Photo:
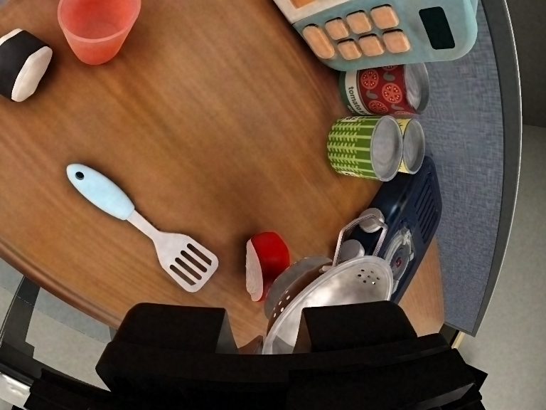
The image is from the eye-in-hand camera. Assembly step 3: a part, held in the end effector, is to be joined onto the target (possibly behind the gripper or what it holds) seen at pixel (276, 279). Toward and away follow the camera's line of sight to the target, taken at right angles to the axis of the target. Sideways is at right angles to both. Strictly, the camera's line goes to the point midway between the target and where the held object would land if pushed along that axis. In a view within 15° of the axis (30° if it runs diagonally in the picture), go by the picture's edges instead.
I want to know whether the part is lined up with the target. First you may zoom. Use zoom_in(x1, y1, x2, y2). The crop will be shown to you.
zoom_in(250, 220, 380, 350)
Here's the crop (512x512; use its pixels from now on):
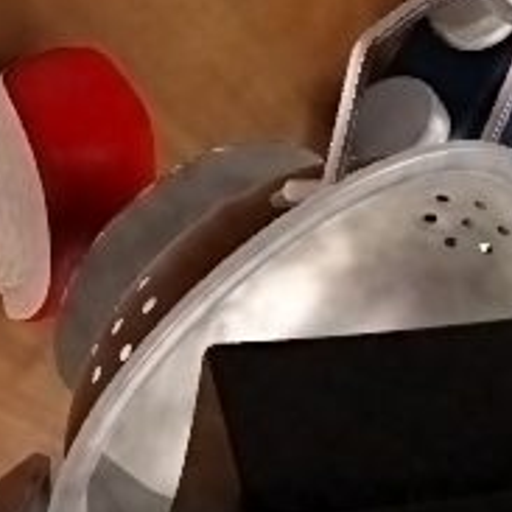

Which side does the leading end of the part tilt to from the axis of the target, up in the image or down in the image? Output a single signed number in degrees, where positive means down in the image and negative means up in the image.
-10

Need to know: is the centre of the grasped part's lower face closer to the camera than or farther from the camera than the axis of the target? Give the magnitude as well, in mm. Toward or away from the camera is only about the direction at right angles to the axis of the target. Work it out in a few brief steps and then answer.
Leading end at [206, 286], target at [103, 232]
Gap along the axis ≈ 28.4 mm
Pushed straight on, it lands at [110, 222]
Its miss has a component of 0.8 px farther from the camera
Scale that way ≈ 3.55 px/mm
Offset = 0.8 / 3.55 = 0.2 mm
Final answer: 0.2 mm farther

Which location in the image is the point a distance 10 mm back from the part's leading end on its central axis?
[238, 319]

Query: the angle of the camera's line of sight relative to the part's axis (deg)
52
